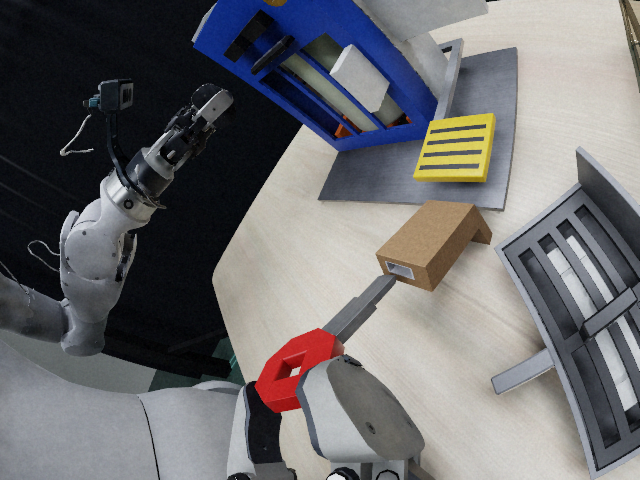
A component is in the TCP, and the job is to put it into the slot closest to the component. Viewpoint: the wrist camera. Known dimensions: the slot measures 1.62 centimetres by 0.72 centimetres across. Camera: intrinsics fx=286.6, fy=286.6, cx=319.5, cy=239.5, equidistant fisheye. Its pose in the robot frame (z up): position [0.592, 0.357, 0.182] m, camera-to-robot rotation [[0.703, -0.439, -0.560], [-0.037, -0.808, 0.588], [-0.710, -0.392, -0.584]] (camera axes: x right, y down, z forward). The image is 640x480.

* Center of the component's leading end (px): (390, 275)
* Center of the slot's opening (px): (399, 270)
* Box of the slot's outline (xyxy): [386, 261, 413, 278]
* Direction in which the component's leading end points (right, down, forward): [0.71, -0.60, 0.37]
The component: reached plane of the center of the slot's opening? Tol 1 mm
No
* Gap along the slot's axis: 6 mm
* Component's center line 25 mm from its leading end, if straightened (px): (357, 309)
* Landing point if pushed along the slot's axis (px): (397, 268)
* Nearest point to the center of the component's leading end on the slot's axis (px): (392, 277)
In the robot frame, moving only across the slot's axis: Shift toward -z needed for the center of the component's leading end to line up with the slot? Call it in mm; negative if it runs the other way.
1
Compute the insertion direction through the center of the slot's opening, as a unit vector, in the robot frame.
[0.55, 0.67, -0.49]
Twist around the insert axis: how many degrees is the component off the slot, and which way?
15.7°, counterclockwise
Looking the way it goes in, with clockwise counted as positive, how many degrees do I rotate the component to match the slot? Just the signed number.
+15.7
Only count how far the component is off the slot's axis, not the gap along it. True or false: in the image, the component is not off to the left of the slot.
False
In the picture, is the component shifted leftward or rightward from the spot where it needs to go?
It's shifted leftward.
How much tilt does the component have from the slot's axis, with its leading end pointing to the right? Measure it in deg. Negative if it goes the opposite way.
-0.7
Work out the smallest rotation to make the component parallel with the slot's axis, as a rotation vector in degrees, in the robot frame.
[-1, 0, 0]
